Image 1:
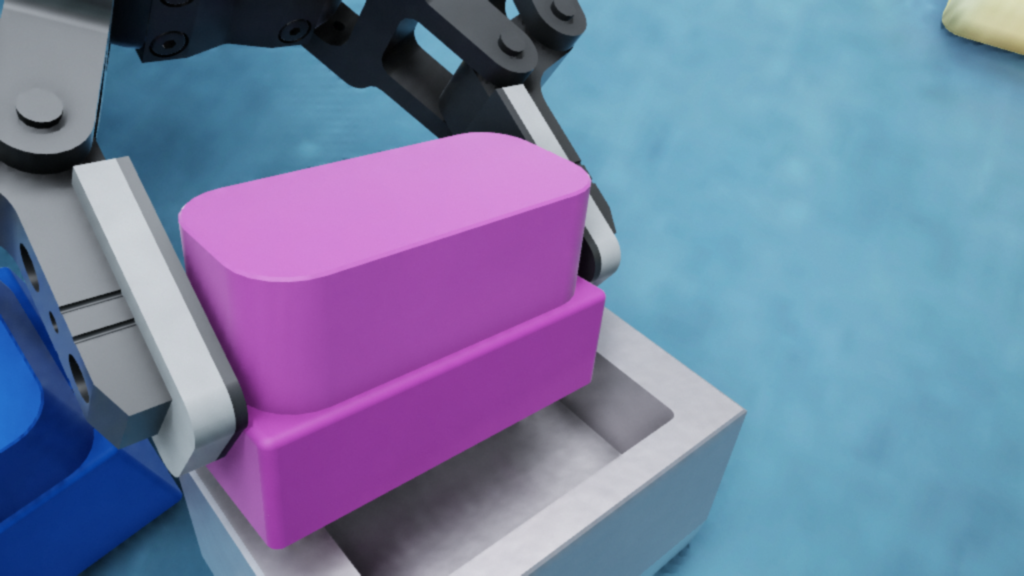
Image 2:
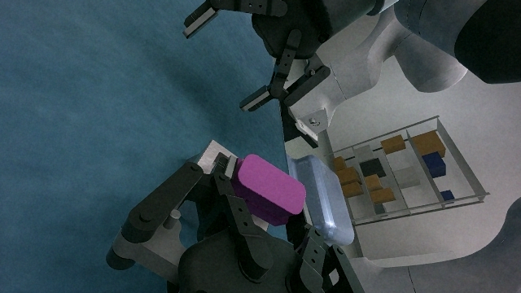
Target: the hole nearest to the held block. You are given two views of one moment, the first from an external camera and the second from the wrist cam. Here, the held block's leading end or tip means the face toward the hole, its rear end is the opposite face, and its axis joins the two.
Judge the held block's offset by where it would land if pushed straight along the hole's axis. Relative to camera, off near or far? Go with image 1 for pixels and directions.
Near
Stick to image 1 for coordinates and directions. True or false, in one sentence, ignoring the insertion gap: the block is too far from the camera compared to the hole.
False, it is not too far from the camera.
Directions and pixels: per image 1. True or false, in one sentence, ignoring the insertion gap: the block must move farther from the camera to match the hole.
True, it must move farther from the camera.
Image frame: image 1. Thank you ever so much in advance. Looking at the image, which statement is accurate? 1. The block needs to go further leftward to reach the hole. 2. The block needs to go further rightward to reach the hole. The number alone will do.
2
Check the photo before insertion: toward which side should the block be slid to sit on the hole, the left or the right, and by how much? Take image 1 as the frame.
The right, 16 mm
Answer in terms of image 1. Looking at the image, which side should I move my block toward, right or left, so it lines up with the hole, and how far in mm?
Right, 16 mm
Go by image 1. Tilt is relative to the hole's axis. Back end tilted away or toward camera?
away
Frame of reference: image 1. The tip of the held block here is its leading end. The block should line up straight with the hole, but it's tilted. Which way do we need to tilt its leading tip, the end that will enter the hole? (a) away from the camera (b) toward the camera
a
